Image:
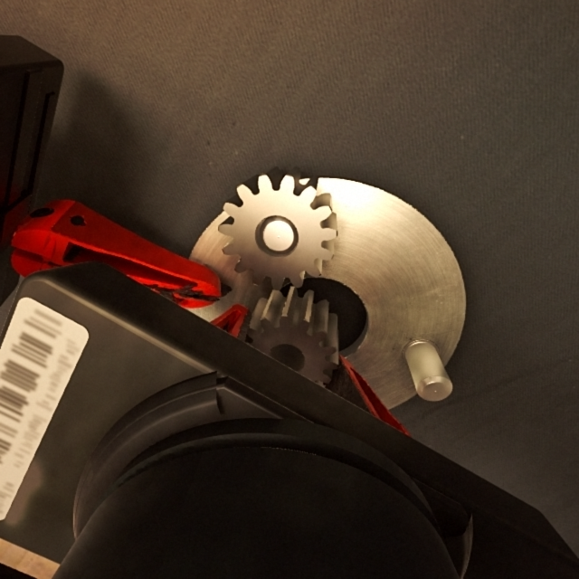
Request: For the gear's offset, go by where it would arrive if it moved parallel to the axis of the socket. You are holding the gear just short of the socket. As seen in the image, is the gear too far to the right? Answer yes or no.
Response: No
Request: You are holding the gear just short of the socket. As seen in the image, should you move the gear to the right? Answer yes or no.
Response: Yes
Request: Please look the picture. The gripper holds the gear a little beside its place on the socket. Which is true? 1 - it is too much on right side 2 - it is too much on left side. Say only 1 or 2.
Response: 2
